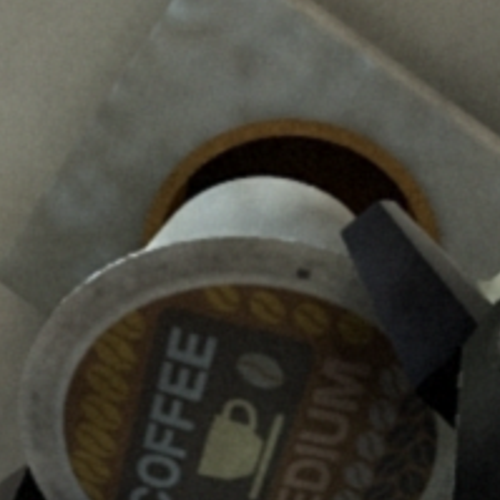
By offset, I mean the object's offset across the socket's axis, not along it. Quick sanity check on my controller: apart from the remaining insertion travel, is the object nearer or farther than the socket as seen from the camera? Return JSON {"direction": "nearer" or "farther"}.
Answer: {"direction": "farther"}
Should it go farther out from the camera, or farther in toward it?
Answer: Farther in toward the camera, 2.7 mm.
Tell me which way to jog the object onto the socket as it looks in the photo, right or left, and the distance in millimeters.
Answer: Right, 3.5 millimeters
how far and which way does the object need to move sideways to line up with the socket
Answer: 3.5 mm right
